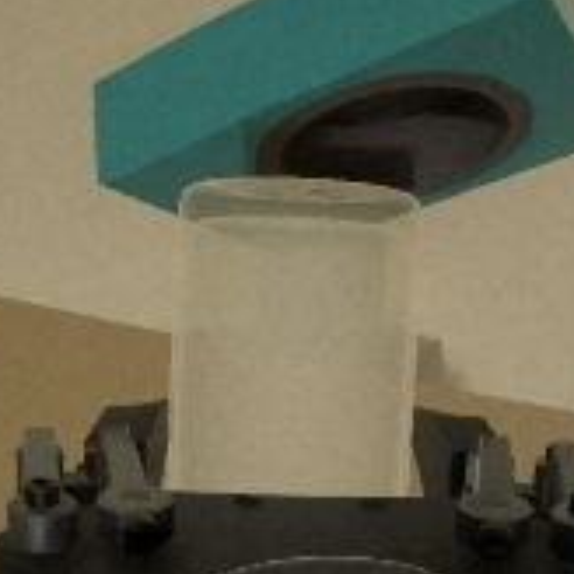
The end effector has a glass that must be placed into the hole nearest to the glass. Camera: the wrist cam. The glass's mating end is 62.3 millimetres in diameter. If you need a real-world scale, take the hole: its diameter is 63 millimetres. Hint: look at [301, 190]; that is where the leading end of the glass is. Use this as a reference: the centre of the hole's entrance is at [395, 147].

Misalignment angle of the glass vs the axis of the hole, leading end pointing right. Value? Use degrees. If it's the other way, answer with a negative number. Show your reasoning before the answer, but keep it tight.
Leading end at [301, 190]
50 mm back along its center line: [292, 385]
If it were straight, that would be at [331, 380]
The difference has a component of 44.4 px left
At about 4.02 px/mm, that's 44.4 / 4.02 = 11.0 mm
Its tail end leans asin(11.0 / 50) = 13° that way, so its leading end points right
So: 13

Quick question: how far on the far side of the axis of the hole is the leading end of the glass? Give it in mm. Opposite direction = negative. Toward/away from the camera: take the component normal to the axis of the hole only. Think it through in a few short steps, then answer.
Leading end at [301, 190], hole at [395, 147]
Gap along the axis ≈ 10.4 mm
Pushed straight in, it lands at [295, 155]
Its miss has a component of 11.0 px toward the camera
Scale that way ≈ 1.65 px/mm
Offset = 11.0 / 1.65 = 6.7 mm
So: -6.7

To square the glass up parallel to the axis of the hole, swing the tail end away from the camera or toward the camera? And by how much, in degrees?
toward, 17°

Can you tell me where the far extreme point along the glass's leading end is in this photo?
[316, 202]

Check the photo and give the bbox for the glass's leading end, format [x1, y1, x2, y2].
[186, 175, 417, 203]

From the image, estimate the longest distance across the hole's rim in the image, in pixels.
234 px

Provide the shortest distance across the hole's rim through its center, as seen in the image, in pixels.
102 px

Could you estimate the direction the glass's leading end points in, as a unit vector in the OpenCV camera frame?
[0.05, -1.00, 0.04]

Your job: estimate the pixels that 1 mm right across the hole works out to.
3.7

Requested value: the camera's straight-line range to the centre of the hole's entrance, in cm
23.8 cm

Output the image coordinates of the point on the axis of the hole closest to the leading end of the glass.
[403, 182]
